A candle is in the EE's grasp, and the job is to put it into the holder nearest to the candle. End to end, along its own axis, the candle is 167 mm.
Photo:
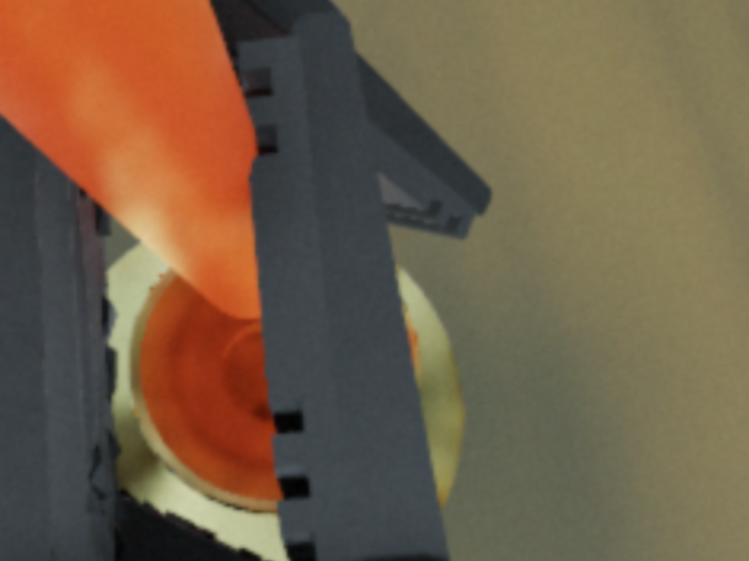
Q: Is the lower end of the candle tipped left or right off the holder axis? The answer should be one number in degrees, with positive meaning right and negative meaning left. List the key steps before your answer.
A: Lower end at (248, 270)
50 mm back along its center line: (214, 219)
If it were straight, that would be at (264, 172)
The difference has a component of 49.7 px left
At about 11.53 px/mm, that's 49.7 / 11.53 = 4.3 mm
Its top leans asin(4.3 / 50) = 5° that way, so its lower end points right
So: 5
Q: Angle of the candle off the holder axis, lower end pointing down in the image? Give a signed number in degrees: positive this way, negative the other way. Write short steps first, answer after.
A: Lower end at (248, 270)
50 mm back along its center line: (214, 219)
If it were straight, that would be at (264, 172)
The difference has a component of 45.2 px down in the image
At about 11.29 px/mm, that's 45.2 / 11.29 = 4.0 mm
Its top leans asin(4.0 / 50) = 5° that way, so its lower end points up in the image
So: -5
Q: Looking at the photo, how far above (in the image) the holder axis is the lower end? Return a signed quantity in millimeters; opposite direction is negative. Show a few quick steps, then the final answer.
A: Lower end at (248, 270), holder at (273, 365)
Gap along the axis ≈ 4.5 mm
Pushed straight in, it lands at (247, 276)
Its miss has a component of 89.0 px up in the image
Scale that way ≈ 8.28 px/mm
Offset = 89.0 / 8.28 = 10.7 mm
So: 10.7
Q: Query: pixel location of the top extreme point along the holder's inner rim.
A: (272, 238)
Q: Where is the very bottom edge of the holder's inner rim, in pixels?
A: (274, 495)
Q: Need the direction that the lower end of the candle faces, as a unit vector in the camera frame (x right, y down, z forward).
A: [0.09, 0.06, 0.99]
